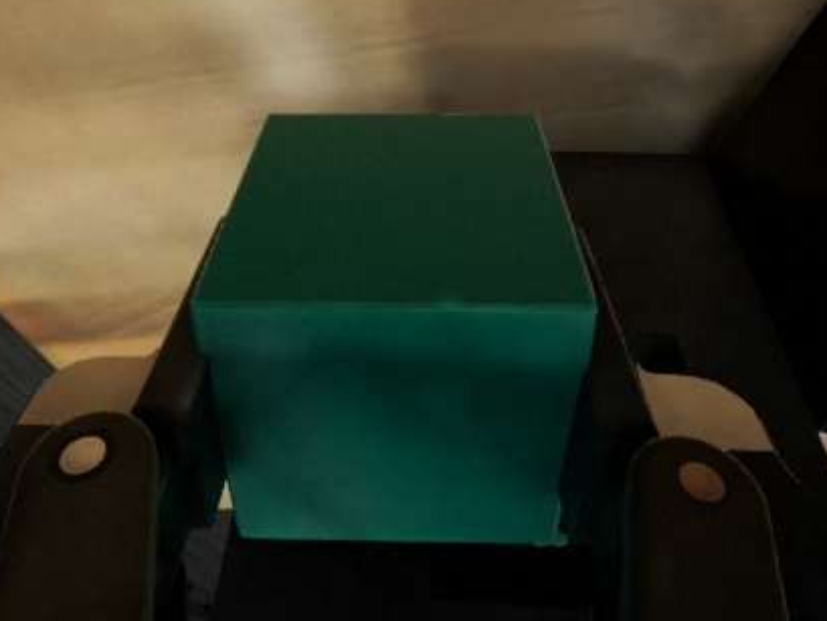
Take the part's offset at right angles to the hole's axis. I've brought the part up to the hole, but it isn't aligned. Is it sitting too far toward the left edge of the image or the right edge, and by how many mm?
The left edge, 28.4 mm
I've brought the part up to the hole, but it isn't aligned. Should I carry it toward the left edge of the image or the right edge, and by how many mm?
The right edge, 28.4 mm
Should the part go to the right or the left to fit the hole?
It should go to the right.
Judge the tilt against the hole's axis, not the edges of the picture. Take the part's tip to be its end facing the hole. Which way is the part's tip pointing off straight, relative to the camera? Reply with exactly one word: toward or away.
toward
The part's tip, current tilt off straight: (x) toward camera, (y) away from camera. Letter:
x
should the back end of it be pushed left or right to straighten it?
right
